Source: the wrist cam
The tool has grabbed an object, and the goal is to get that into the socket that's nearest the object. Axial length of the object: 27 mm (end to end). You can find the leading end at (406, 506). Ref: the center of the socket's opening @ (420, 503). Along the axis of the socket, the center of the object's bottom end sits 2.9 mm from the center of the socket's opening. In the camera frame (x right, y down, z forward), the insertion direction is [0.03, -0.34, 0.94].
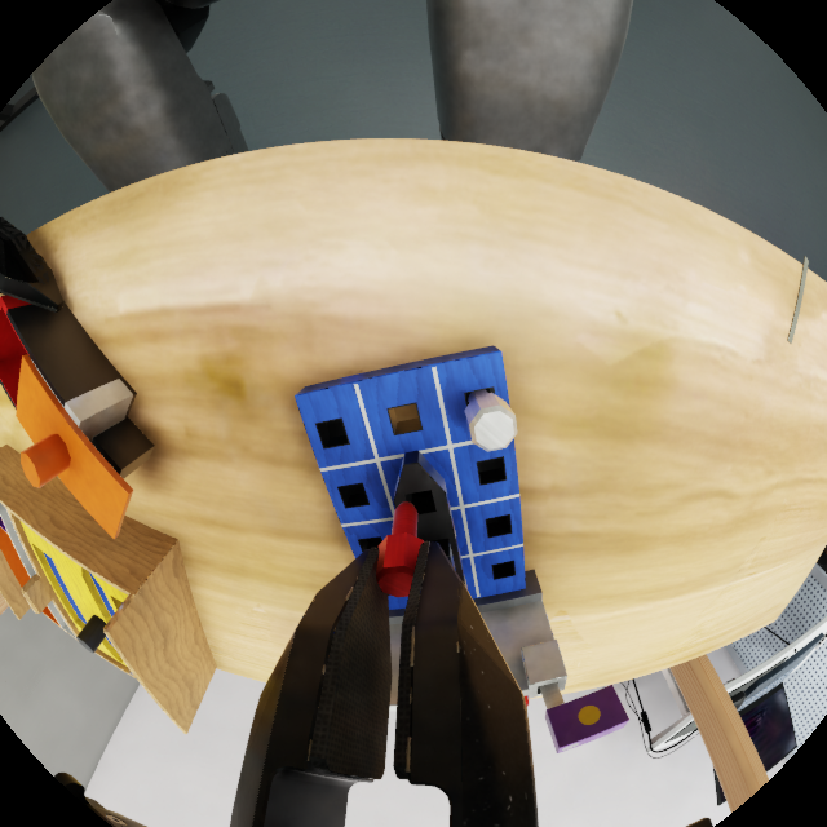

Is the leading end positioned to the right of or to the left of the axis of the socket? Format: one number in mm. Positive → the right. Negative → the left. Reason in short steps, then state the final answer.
Leading end at (406, 506), socket at (420, 503)
Gap along the axis ≈ 2.9 mm
Pushed straight in, it lands at (406, 501)
Its miss has a component of 13.9 px to the left
Scale that way ≈ 3.55 px/mm
Offset = 13.9 / 3.55 = 3.9 mm
Answer: -3.9

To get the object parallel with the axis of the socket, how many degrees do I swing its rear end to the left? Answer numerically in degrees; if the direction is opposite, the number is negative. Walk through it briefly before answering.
Leading end at (406, 506)
20 mm back along its center line: (401, 561)
If it were straight, that would be at (402, 556)
The difference has a component of 0.5 px to the left
At about 4.36 px/mm, that's 0.5 / 4.36 = 0.1 mm
Its rear end leans asin(0.1 / 20) = 0° that way
Answer: 0

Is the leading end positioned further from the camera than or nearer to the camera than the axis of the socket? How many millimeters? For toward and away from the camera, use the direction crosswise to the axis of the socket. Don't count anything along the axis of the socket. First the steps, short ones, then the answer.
Leading end at (406, 506), socket at (420, 503)
Gap along the axis ≈ 2.9 mm
Pushed straight in, it lands at (406, 501)
Its miss has a component of 1.5 px nearer to the camera
Scale that way ≈ 2.9 px/mm
Offset = 1.5 / 2.9 = 0.5 mm
Answer: 0.5 mm nearer

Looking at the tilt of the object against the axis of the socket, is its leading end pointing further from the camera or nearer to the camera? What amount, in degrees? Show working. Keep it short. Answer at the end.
If it were straight, the object would be seen about 35° from end-on
It's seen about 41° from end-on
Its rear end leans 41 - 35 = 6° further from the camera, so its leading end points nearer to the camera
Answer: 6 degrees nearer

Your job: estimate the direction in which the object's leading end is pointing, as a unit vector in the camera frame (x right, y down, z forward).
[0.04, -0.43, 0.90]
